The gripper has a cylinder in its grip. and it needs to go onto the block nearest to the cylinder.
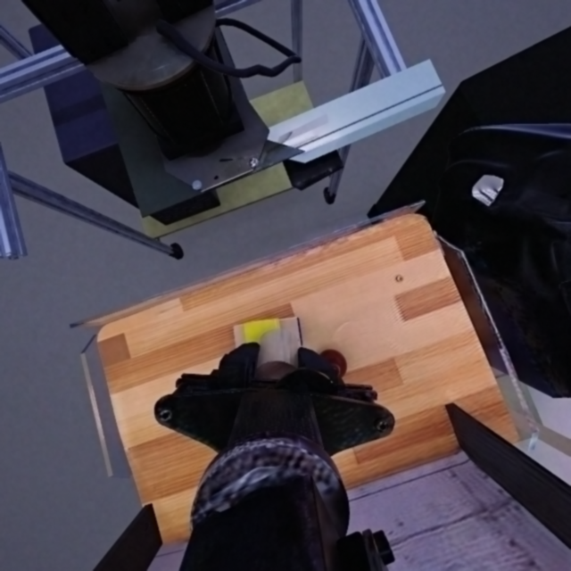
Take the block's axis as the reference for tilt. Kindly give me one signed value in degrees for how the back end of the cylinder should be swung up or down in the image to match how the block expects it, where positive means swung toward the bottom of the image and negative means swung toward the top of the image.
-35°
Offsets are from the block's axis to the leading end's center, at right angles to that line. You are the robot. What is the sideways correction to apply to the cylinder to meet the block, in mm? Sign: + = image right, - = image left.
-16 mm
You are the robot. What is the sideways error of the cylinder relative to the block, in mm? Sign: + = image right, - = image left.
+16 mm
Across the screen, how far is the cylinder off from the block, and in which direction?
16 mm to the right
